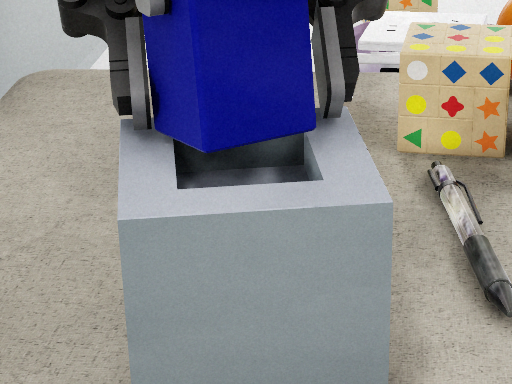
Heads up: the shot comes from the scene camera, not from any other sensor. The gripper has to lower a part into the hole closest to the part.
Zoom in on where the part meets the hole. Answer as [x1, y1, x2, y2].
[120, 0, 390, 270]
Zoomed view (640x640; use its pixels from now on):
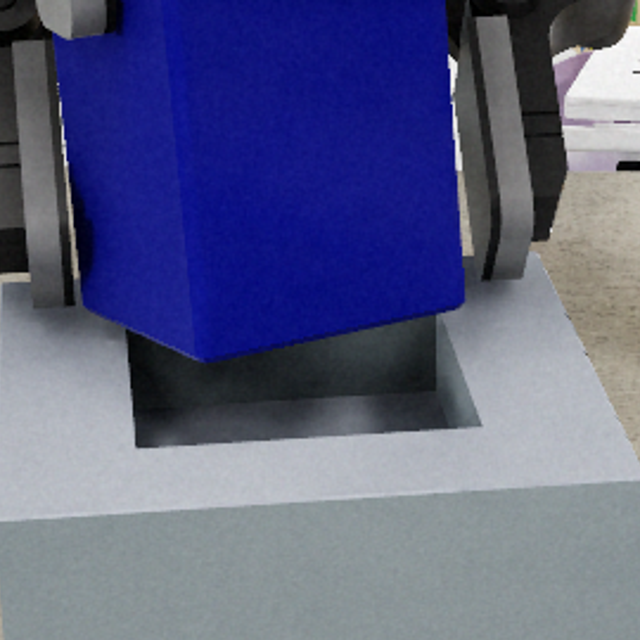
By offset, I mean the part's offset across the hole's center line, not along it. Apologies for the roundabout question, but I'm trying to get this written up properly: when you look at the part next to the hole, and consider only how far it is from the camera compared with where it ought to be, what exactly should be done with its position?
Move it closer to the camera
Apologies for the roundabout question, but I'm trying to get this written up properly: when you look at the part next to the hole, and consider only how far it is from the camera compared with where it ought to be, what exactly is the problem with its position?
It's too far from the camera
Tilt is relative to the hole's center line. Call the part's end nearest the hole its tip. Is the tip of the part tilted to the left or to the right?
The tip is tilted to the right.
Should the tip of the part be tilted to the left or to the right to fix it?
The tip should be tilted to the left.
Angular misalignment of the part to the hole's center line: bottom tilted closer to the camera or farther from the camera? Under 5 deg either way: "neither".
closer
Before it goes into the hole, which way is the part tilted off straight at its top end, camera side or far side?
Far side
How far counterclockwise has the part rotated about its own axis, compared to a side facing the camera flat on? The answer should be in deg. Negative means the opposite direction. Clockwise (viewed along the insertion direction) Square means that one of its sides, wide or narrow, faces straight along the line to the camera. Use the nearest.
25.8
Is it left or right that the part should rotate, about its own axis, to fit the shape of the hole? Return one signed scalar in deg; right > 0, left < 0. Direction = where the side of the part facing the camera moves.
-22.9
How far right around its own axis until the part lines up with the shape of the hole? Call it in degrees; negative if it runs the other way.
-22.9
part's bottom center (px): [270, 309]
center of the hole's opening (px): [294, 371]
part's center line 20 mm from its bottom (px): [258, 180]
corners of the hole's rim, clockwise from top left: [123, 320], [437, 300], [484, 428], [134, 451]
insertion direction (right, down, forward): [0.03, 0.91, 0.42]
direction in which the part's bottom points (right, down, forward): [0.08, 0.95, 0.30]
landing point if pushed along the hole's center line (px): [271, 339]
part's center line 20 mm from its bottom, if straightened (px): [265, 184]
